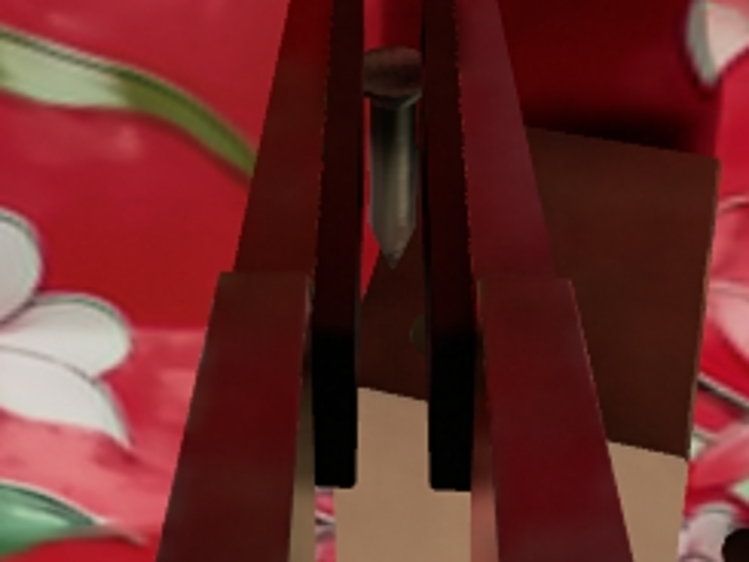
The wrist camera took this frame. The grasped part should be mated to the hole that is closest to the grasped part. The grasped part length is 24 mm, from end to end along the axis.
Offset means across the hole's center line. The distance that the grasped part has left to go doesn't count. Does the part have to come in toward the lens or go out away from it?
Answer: in
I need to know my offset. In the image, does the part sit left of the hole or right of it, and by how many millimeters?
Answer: Left of it, 5.7 mm
